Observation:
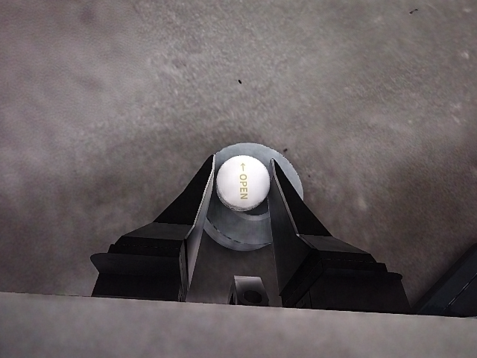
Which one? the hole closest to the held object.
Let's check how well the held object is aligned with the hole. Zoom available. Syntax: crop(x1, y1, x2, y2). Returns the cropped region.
crop(170, 120, 320, 270)
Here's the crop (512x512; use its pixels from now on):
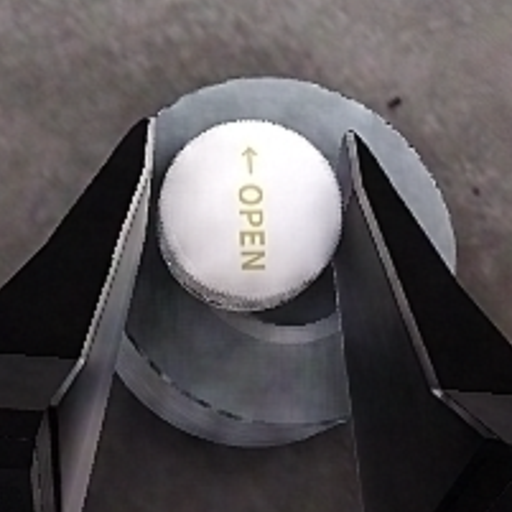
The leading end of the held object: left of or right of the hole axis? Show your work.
Leading end at [243, 226], hole at [284, 240]
Gap along the axis ≈ 5.8 mm
Pushed straight in, it lands at [236, 236]
Its miss has a component of 47.5 px left
Scale that way ≈ 5.41 px/mm
Offset = 47.5 / 5.41 = 8.8 mm
=> Left
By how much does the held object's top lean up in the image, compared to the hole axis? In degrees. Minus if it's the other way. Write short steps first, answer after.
Leading end at [243, 226]
10 mm back along its center line: [249, 214]
If it were straight, that would be at [254, 206]
The difference has a component of 7.7 px down in the image
At about 5.71 px/mm, that's 7.7 / 5.71 = 1.3 mm
Its top leans asin(1.3 / 10) = 7° that way, so its leading end points up in the image
=> -7
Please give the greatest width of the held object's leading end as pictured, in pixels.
172 px
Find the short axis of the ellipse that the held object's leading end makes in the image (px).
166 px
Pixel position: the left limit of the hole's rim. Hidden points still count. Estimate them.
[197, 234]
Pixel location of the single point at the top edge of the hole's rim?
[282, 159]
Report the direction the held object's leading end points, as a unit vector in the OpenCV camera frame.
[-0.10, 0.22, 0.97]
